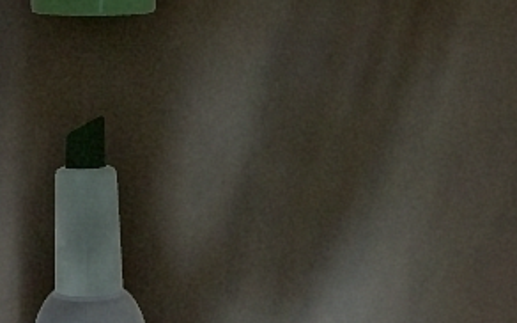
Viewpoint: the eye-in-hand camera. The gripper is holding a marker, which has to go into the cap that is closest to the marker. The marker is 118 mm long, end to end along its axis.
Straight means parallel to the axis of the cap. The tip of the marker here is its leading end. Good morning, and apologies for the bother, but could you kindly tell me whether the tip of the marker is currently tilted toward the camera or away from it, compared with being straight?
Away
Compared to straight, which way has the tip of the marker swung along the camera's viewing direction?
Away from the camera
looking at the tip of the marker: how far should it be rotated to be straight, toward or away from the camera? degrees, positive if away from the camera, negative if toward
-6°
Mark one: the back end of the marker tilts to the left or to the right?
right
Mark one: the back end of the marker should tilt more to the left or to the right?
left
